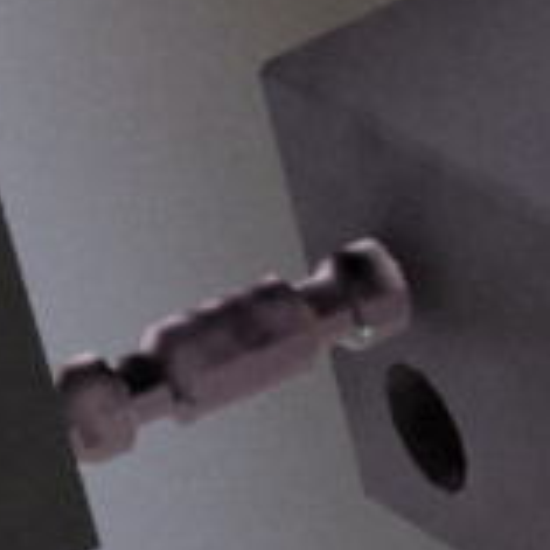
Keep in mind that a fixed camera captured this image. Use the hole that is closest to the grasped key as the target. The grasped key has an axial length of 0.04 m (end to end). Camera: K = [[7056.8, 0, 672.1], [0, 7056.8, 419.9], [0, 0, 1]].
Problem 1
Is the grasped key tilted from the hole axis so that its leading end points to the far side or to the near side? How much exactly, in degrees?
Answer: 3.9° to the far side
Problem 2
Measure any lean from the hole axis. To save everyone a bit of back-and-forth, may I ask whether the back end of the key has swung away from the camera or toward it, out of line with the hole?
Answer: Toward
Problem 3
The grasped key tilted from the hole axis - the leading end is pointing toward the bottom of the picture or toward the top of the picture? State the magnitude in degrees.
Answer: 2.3° down
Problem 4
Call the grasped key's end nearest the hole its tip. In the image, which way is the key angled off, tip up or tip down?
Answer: Tip down
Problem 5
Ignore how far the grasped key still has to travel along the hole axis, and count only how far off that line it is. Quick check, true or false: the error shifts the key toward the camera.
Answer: True
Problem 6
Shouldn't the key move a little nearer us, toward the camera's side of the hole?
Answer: No
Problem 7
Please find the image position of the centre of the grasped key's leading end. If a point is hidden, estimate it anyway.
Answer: (382, 285)
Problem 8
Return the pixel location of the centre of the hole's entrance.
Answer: (426, 428)
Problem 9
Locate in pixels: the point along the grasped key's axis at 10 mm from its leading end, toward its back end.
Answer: (215, 357)
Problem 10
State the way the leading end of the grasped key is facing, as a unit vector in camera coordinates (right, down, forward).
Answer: [0.80, -0.36, 0.47]
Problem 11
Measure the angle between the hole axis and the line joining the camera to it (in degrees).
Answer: 67.5
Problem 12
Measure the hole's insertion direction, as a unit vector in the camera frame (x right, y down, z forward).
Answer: [0.81, -0.41, 0.41]
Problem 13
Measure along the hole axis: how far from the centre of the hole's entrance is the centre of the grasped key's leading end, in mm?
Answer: 1 mm
